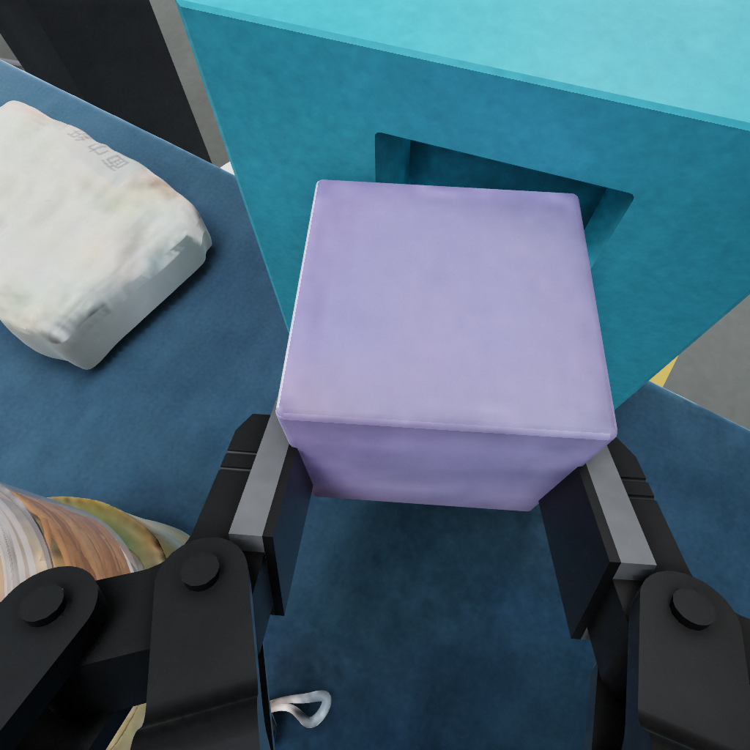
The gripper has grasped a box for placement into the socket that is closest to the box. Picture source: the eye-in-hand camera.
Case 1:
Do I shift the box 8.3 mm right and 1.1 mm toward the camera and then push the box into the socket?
No. Tilt the box's tail end 15° left and 4° away from the camera, pivoting on its leading end. Then make that move, and push it straight in.
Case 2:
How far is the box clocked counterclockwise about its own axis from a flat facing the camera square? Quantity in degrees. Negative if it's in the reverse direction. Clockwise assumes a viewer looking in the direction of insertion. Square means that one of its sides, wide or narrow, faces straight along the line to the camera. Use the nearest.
-4
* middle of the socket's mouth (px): (478, 245)
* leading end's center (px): (433, 266)
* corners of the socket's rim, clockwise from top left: (374, 130), (636, 194), (554, 329), (377, 278)
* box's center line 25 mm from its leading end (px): (431, 358)
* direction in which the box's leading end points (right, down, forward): [0.07, -0.89, 0.45]
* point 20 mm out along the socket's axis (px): (455, 313)
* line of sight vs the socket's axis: 51°
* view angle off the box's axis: 51°
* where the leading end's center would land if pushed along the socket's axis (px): (444, 237)
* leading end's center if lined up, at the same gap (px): (468, 274)
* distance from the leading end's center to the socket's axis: 8.4 mm
